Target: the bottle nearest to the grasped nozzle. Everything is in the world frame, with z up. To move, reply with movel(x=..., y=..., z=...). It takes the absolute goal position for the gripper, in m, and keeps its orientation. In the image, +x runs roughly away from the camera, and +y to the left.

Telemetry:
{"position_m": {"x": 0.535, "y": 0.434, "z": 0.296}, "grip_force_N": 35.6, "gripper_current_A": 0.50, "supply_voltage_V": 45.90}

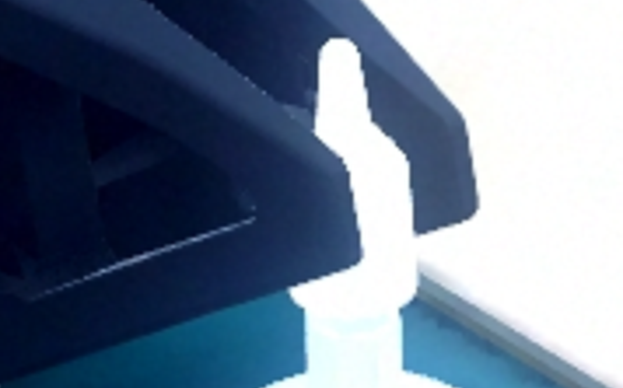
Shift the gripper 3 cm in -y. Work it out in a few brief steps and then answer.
Now at {"x": 0.535, "y": 0.434, "z": 0.296}
Move by {"x": 0.000, "y": -0.030, "z": 0.000}
x: 0.535 + 0.000 = 0.535
y: 0.434 - 0.030 = 0.404
z: 0.296 + 0.000 = 0.296
Final answer: movel(x=0.535, y=0.404, z=0.296)
